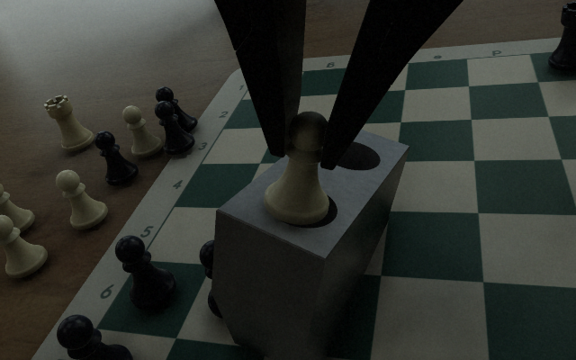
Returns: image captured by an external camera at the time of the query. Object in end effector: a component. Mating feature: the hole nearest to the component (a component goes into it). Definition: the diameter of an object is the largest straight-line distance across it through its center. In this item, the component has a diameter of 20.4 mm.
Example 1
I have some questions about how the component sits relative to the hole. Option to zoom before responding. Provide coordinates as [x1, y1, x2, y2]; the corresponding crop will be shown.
[200, 90, 410, 300]
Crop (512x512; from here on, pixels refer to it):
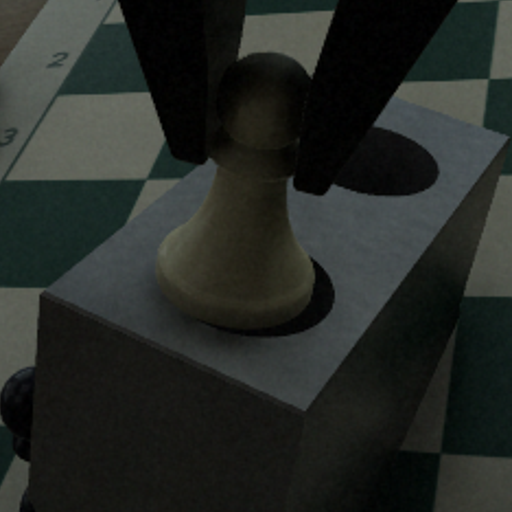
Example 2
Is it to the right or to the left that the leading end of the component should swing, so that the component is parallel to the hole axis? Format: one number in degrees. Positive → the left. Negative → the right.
-0.3
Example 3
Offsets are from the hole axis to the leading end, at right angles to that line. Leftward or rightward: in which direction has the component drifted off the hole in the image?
Leftward
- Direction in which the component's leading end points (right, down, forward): [-0.13, 0.83, 0.54]
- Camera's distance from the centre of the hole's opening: 15.0 cm
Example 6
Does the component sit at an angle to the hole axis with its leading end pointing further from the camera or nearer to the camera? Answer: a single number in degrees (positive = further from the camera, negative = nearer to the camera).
-0.2
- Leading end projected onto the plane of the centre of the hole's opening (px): [232, 284]
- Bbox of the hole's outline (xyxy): [163, 233, 334, 337]
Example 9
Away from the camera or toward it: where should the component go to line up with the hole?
Away from it
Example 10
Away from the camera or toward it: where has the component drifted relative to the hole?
Toward it
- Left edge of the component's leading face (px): [155, 269]
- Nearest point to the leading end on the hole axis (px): [249, 281]
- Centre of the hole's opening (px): [249, 281]
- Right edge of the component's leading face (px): [310, 297]
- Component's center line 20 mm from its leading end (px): [256, 150]
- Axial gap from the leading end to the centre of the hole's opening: 0 mm
